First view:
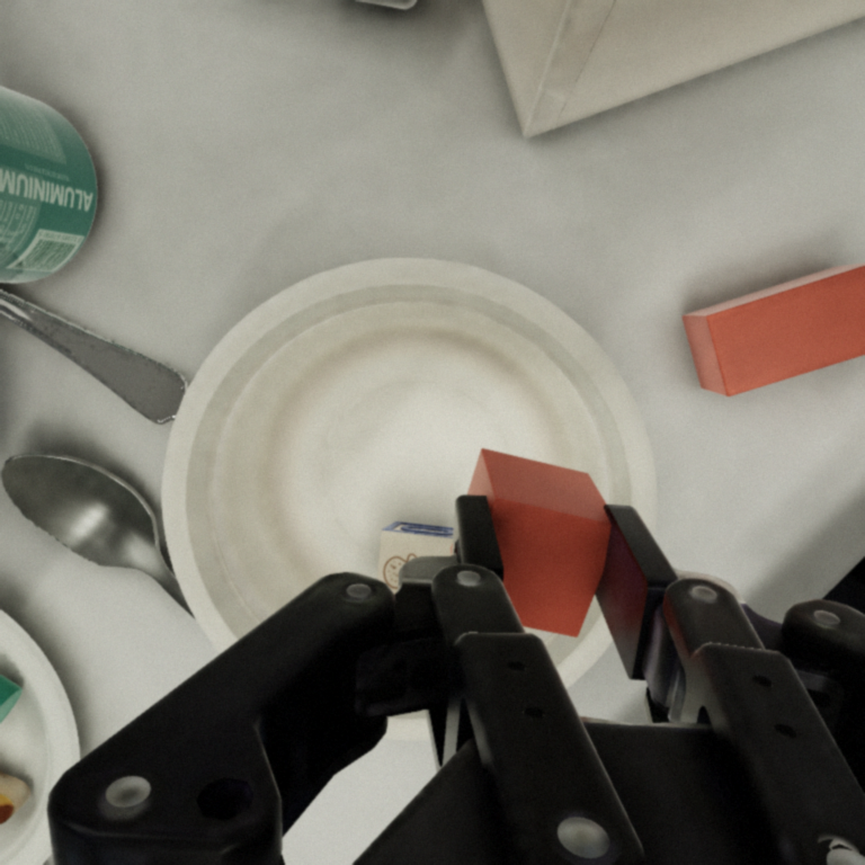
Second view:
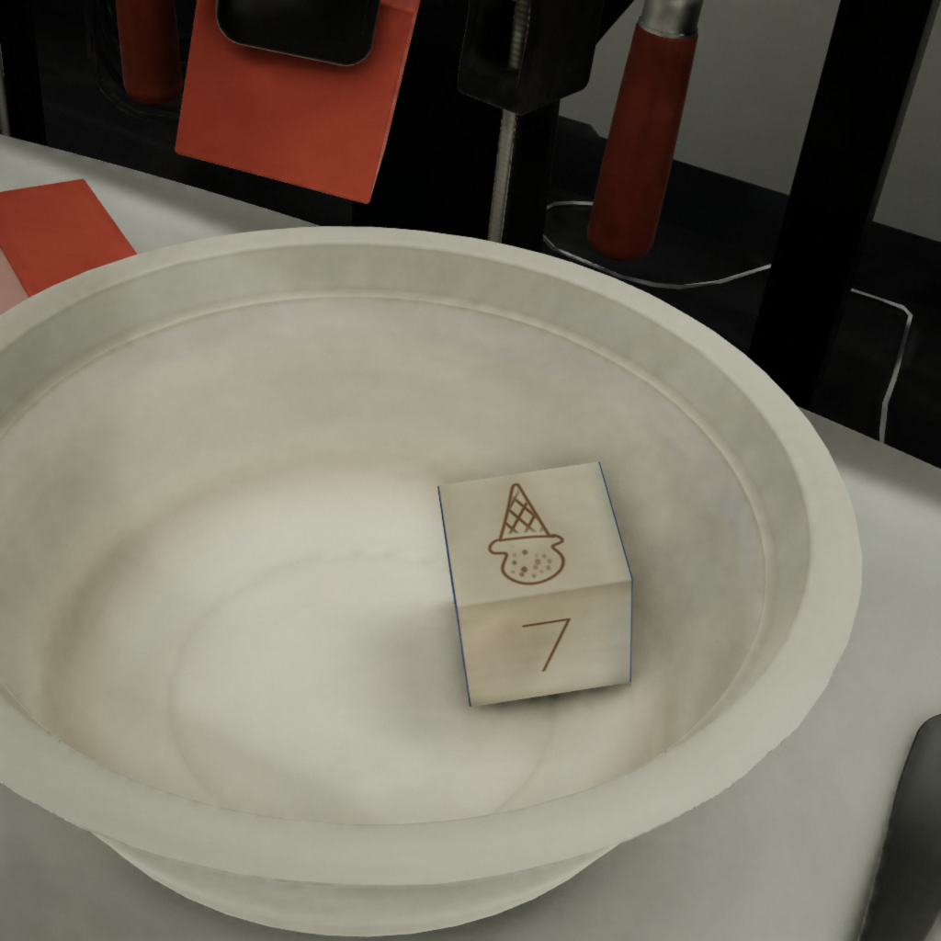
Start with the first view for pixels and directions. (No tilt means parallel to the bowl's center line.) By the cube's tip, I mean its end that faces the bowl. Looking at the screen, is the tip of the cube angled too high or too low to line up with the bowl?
Too high
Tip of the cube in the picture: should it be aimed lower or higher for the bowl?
lower
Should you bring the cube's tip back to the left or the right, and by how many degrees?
The right, 5°
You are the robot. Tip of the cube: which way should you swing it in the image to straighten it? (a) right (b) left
a
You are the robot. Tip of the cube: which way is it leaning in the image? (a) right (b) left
b
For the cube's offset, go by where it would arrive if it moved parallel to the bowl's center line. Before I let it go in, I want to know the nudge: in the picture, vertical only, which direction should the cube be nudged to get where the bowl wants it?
Down
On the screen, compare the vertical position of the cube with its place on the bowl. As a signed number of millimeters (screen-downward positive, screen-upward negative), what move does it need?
+10.7 mm
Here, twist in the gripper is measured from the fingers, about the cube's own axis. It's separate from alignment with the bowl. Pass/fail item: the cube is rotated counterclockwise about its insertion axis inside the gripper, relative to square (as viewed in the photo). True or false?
False
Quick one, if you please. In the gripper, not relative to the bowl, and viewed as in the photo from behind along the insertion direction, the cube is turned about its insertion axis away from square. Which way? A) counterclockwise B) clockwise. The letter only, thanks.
B
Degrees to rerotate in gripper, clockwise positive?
-11°
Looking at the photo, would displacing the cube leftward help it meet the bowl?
Yes
